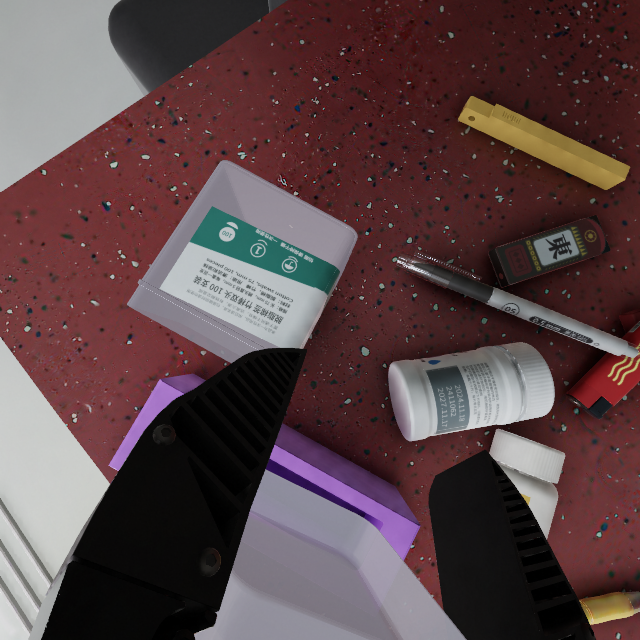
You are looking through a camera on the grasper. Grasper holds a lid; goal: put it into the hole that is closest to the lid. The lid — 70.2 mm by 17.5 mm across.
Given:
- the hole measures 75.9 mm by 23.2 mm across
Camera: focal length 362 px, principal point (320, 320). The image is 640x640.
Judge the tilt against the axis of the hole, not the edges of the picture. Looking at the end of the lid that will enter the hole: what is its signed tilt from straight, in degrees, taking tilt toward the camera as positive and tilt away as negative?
2.5°
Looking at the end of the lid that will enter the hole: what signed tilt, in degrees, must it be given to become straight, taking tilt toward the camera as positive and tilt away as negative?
-2.5°
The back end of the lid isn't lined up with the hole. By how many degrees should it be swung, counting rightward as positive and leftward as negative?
-14.4°
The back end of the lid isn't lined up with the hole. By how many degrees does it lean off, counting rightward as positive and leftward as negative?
+14.4°
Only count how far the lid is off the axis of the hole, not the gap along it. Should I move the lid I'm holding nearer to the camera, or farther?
I should move it farther.
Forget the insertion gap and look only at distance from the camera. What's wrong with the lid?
Too close to the camera.
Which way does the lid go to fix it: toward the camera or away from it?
Away from the camera, 6 mm.
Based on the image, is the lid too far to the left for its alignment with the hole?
Yes
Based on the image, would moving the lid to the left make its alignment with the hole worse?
Yes
